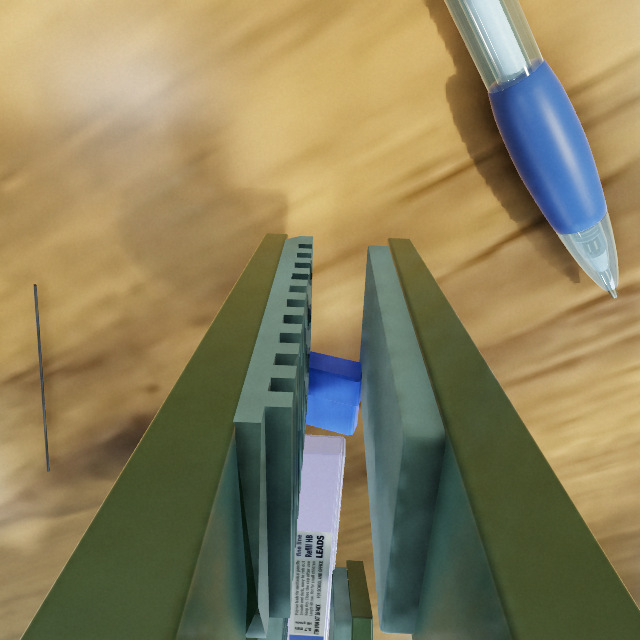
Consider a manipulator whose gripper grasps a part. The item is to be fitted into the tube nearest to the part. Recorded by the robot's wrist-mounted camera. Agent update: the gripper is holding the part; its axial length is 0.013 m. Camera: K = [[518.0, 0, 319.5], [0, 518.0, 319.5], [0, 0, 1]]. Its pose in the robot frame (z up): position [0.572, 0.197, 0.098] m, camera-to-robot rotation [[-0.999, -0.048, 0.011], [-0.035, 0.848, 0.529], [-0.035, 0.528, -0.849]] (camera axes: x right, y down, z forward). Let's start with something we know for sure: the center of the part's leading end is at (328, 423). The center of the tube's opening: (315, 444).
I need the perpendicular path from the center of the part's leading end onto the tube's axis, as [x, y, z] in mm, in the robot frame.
[2.2, 0.0, -0.5]
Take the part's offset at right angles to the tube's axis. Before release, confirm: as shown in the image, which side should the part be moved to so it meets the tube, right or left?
Left
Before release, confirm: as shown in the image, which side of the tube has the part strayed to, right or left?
Right
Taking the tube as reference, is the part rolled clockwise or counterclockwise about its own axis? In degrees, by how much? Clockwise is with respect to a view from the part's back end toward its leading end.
clockwise, 17.4°
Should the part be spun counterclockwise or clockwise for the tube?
Counterclockwise
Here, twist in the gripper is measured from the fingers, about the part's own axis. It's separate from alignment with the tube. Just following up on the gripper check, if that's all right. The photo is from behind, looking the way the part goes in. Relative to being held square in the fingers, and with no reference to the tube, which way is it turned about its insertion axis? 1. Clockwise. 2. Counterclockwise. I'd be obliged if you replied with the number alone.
1
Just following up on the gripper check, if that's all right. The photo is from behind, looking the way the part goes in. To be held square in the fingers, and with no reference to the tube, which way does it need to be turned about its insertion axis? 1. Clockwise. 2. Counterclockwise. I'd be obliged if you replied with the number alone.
2
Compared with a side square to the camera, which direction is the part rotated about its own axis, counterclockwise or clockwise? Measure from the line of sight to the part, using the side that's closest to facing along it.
clockwise
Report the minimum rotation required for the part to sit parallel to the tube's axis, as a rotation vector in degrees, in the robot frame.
[-1, 0, -1]
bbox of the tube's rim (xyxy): [287, 435, 342, 453]
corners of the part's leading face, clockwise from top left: (307, 410), (358, 423), (352, 437), (299, 423)
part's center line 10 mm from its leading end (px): (331, 377)
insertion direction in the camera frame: [-0.03, 0.84, 0.54]
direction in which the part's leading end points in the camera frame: [-0.03, 0.84, 0.54]
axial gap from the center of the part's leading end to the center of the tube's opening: 5.7 mm
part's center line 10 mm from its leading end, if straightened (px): (331, 377)
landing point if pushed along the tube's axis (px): (327, 447)
